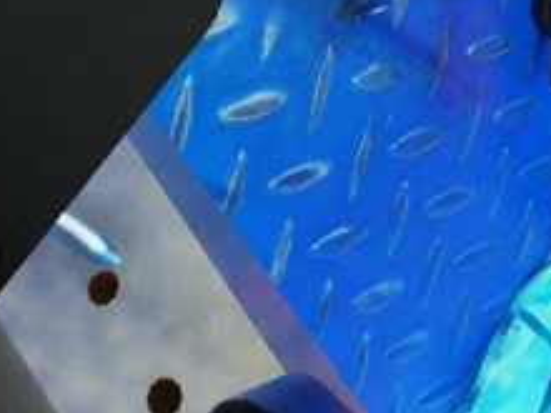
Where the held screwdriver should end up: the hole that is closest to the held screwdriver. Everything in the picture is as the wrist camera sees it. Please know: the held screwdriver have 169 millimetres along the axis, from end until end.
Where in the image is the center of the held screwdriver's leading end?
x=117, y=261

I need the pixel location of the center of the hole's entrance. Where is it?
x=103, y=287

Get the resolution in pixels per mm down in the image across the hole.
5.1

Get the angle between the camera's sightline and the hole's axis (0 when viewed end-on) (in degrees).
36°

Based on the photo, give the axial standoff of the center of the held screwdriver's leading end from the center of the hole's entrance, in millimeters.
4.9 mm

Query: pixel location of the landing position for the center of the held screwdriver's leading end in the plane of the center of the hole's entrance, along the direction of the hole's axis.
x=130, y=269

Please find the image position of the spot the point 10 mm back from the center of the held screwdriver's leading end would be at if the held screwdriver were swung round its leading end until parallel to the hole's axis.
x=89, y=245

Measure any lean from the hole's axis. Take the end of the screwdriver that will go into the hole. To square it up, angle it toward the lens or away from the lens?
Away from the lens

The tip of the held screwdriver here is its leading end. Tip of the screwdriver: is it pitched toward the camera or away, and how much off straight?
Toward, 10°

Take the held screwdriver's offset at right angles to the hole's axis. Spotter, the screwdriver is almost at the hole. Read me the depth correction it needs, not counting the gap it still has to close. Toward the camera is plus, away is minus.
-3.9 mm
